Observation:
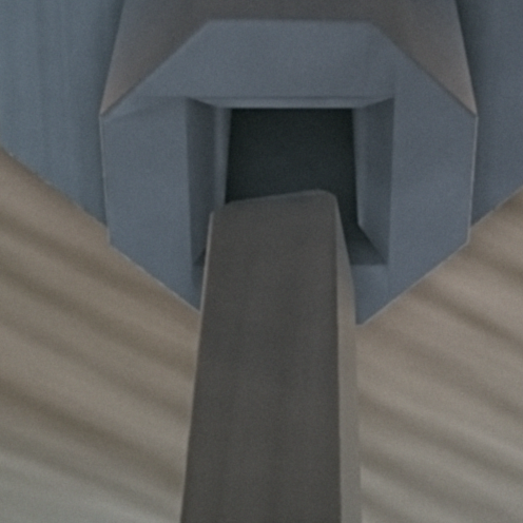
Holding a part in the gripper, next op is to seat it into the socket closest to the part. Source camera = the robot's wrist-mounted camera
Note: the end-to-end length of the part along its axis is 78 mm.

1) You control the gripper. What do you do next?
Roll the part 10° clockwise, as seen from its rear end. Then slide it straight in.
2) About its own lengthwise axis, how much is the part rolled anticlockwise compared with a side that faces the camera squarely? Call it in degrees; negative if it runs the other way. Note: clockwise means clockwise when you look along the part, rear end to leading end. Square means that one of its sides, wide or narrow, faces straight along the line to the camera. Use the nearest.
12
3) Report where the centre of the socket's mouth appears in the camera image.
(290, 183)
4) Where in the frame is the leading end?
(284, 232)
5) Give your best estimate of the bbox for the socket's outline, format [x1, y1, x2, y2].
[194, 103, 385, 259]
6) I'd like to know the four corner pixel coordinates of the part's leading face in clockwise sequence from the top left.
(215, 194), (331, 176), (350, 269), (238, 285)
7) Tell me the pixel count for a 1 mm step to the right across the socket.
15.4
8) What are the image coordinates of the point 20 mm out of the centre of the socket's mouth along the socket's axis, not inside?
(288, 386)
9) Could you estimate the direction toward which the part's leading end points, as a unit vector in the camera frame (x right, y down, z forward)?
[-0.07, -0.52, 0.85]
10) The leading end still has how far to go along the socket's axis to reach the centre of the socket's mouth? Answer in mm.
5.3 mm
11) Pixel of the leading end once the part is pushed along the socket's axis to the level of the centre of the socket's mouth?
(284, 186)
